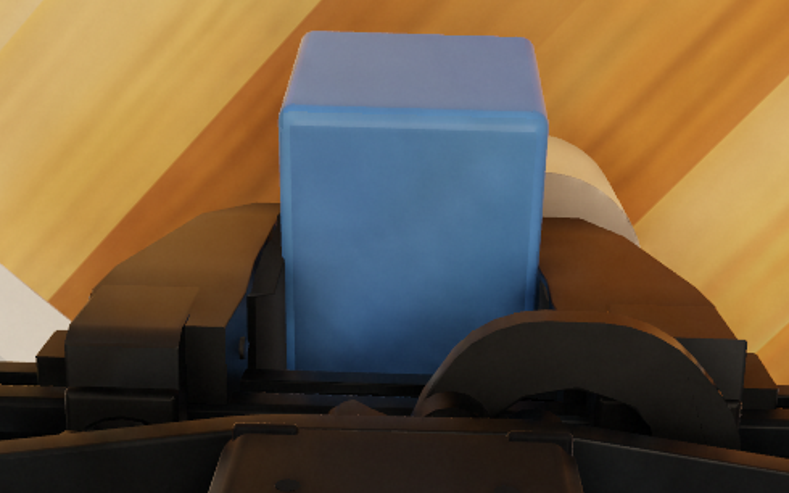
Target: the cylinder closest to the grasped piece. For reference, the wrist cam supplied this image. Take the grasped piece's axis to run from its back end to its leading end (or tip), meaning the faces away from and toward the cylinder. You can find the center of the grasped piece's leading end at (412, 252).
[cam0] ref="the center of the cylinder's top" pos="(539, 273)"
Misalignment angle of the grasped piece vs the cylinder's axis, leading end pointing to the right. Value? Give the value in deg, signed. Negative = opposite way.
1
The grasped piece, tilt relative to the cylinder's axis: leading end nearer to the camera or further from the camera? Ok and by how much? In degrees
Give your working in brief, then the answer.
Leading end at (412, 252)
20 mm back along its center line: (409, 322)
If it were straight, that would be at (408, 296)
The difference has a component of 26.7 px further from the camera
At about 8.03 px/mm, that's 26.7 / 8.03 = 3.3 mm
Its back end leans asin(3.3 / 20) = 9° that way, so its leading end points nearer to the camera
So: 9° nearer
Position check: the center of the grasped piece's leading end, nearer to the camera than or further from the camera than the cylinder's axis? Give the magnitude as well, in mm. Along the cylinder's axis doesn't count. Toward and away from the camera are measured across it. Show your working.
Leading end at (412, 252), cylinder at (539, 273)
Gap along the axis ≈ 5.8 mm
Pushed straight on, it lands at (413, 241)
Its miss has a component of 43.0 px nearer to the camera
Scale that way ≈ 7.04 px/mm
Offset = 43.0 / 7.04 = 6.1 mm
So: 6.1 mm nearer
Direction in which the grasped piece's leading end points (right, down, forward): [0.01, -0.45, 0.89]
